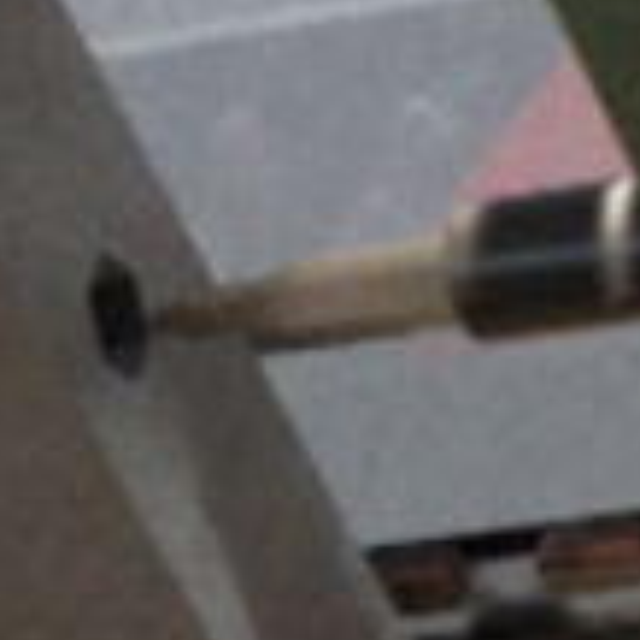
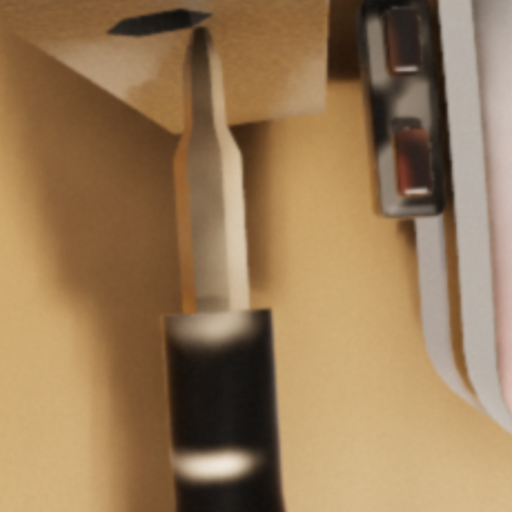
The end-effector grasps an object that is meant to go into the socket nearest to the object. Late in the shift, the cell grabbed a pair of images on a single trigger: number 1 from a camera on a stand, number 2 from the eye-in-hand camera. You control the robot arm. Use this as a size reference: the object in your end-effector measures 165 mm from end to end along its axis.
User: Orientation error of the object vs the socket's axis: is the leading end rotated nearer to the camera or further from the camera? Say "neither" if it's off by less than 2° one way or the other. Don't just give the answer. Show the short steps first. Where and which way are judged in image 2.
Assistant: If it were straight, the object would be seen about 78° from end-on
It's seen about 77° from end-on
Its rear end leans 78 - 77 = 1° nearer to the camera, so its leading end points further from the camera
Final answer: neither
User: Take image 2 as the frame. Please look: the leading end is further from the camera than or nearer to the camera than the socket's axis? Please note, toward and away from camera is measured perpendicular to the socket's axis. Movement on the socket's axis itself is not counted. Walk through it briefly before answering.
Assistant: Image 2: leading end at [199, 28], socket at [158, 23]
Image 1: leading end at [153, 323], socket at [119, 317]
Let g be the gap along the axis, d the offset away from image 2's camera, and s the offset to the right in image 2
s ≈ 2.4 mm
In image 2 it looks 0.7 mm out along the axis: 0.98 g + 0.21 d = 0.7
In image 1 it looks 0.6 mm across the axis (down is positive): 0.84 d - 0.54 s = 0.6
Solving: g = 0.2 mm, d = 2.3 mm
Final answer: further
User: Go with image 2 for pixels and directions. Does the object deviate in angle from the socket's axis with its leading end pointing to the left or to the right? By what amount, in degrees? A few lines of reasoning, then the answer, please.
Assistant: Leading end at [199, 28]
20 mm back along its center line: [217, 334]
If it were straight, that would be at [246, 331]
The difference has a component of 28.6 px to the left
At about 15.88 px/mm, that's 28.6 / 15.88 = 1.8 mm
Its rear end leans asin(1.8 / 20) = 5° that way, so its leading end points to the right
Final answer: right, 5°
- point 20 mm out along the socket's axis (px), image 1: [486, 249]
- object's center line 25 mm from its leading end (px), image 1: [595, 255]
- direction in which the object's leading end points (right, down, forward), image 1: [-0.91, 0.13, 0.39]
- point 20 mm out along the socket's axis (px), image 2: [207, 335]
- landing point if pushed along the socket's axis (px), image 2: [199, 24]
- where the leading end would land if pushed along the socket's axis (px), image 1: [148, 324]
